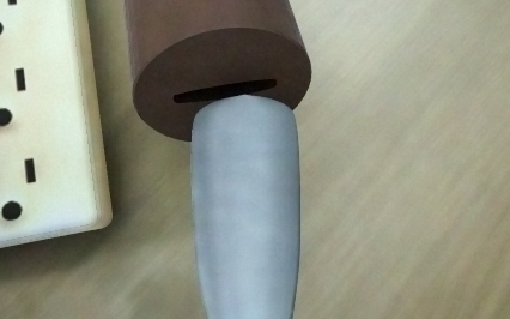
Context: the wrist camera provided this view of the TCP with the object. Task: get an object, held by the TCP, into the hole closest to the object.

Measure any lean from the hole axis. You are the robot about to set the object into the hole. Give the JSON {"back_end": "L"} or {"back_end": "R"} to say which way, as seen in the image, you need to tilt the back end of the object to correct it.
{"back_end": "R"}
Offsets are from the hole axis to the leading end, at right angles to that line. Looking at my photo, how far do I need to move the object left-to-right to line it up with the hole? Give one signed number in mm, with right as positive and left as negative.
-4 mm
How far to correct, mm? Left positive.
4 mm
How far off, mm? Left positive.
-4 mm
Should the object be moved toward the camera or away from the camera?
away from the camera
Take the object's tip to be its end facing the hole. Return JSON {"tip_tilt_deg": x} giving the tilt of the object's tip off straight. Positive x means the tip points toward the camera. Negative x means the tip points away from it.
{"tip_tilt_deg": -1.6}
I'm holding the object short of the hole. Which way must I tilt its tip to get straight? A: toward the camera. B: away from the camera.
A
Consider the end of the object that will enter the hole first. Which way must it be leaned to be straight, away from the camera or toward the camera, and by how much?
Toward the camera, 1.6°
